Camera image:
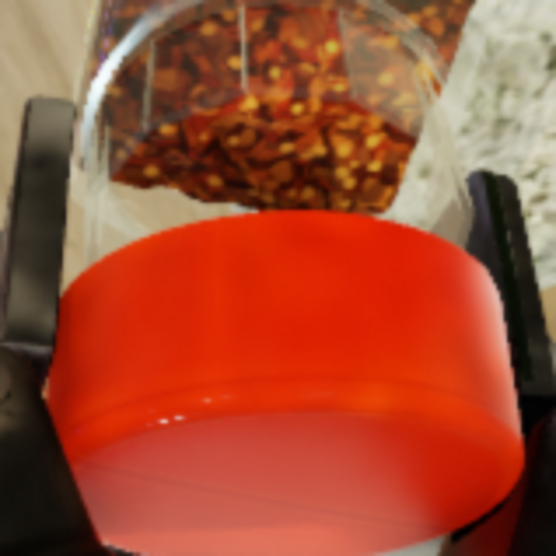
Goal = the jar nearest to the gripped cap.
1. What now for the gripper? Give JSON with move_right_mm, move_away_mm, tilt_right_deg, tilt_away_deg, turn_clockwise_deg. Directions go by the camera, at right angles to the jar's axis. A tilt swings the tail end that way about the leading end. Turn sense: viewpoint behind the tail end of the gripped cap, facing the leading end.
{"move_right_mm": 0.7, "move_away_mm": -7.7, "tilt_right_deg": 0, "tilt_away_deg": -14, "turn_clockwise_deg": 0}
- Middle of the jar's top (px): (277, 245)
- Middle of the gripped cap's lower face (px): (276, 338)
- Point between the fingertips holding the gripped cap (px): (269, 154)
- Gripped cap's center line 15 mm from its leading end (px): (281, 447)
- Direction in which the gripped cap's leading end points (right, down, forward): [-0.02, -0.72, 0.69]
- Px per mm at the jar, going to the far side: 5.7
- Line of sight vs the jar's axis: 43°
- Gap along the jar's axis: 9.0 mm
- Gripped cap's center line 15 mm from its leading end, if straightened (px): (280, 433)
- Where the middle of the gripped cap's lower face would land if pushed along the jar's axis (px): (274, 288)
